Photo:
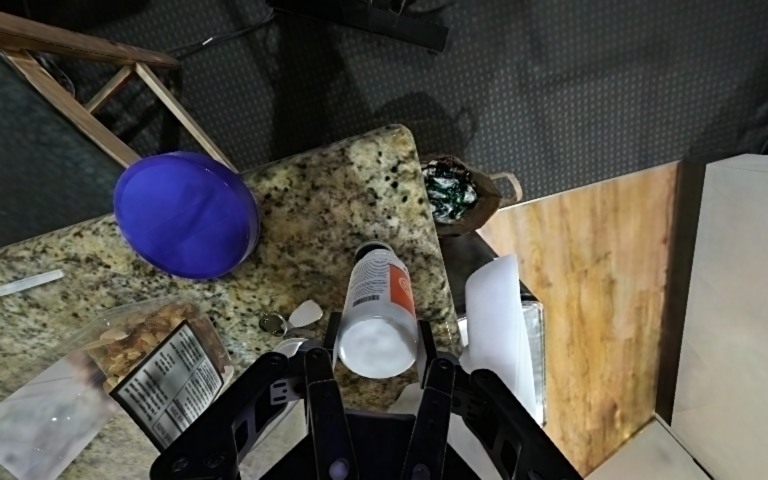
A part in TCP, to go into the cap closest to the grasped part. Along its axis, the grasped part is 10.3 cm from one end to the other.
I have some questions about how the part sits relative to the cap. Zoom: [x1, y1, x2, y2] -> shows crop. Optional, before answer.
[290, 230, 460, 400]
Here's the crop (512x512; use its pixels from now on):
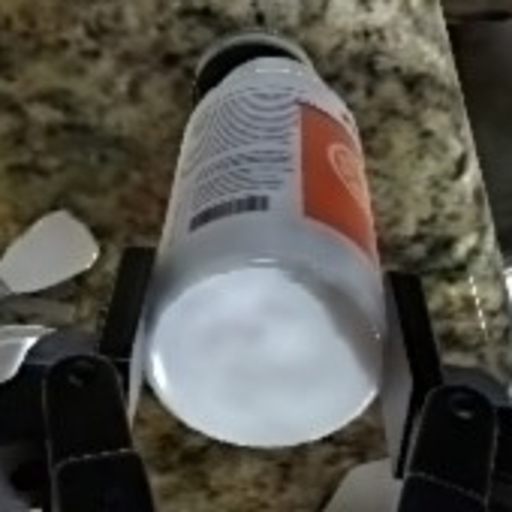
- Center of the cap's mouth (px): (254, 101)
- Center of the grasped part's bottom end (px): (273, 110)
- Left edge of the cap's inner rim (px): (195, 99)
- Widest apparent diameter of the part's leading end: 119 px
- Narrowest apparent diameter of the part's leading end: 104 px
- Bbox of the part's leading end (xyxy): [213, 56, 332, 161]
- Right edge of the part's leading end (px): (332, 112)
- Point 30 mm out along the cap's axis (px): (252, 149)
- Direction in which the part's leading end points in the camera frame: [0.00, -0.39, 0.92]
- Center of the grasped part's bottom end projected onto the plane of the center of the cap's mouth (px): (273, 102)

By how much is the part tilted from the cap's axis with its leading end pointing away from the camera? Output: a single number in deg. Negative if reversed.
-1

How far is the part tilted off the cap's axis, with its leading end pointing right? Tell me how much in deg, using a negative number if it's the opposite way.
1
